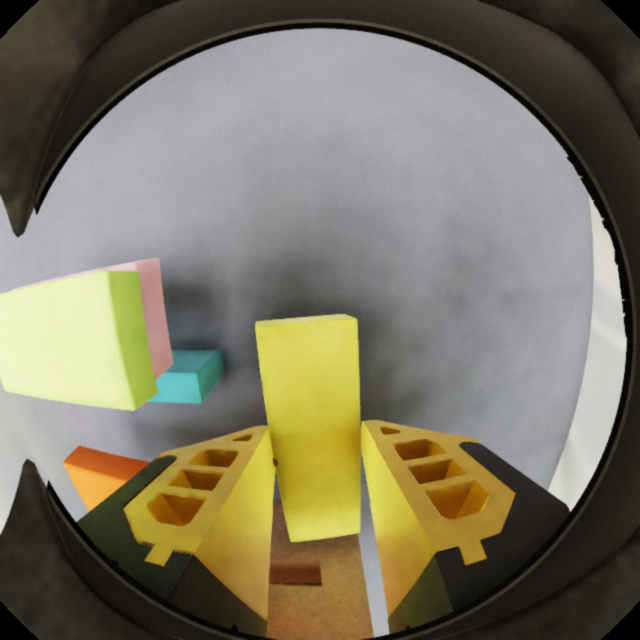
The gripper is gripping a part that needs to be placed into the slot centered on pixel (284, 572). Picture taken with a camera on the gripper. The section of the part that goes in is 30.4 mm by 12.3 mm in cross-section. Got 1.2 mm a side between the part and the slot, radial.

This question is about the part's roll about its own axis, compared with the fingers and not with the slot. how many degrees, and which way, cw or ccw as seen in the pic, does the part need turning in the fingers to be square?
9° cw

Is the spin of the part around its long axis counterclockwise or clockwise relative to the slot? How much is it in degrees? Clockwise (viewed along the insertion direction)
9° counterclockwise

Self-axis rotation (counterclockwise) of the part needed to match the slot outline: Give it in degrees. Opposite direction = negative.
-9

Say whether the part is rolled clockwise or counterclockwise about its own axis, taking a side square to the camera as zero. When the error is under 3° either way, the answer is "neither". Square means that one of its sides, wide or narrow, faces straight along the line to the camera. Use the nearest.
counterclockwise

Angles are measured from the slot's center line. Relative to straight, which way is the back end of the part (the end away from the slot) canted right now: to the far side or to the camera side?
Far side

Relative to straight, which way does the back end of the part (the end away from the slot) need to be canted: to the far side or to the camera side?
Camera side

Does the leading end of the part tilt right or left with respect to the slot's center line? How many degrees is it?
0°

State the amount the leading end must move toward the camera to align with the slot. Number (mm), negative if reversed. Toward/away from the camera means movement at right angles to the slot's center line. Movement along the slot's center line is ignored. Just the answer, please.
10.6

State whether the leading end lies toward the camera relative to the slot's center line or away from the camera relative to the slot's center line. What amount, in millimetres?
10.6 mm away

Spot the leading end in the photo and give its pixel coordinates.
(323, 530)

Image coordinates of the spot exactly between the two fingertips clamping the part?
(315, 435)

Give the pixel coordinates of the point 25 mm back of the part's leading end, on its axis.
(319, 492)

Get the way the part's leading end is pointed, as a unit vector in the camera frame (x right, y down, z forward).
[0.07, 0.98, 0.16]

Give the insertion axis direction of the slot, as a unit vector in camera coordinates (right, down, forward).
[0.05, 0.98, 0.21]

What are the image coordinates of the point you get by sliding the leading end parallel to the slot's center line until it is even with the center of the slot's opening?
(324, 549)

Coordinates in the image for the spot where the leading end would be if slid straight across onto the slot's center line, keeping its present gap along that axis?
(279, 555)
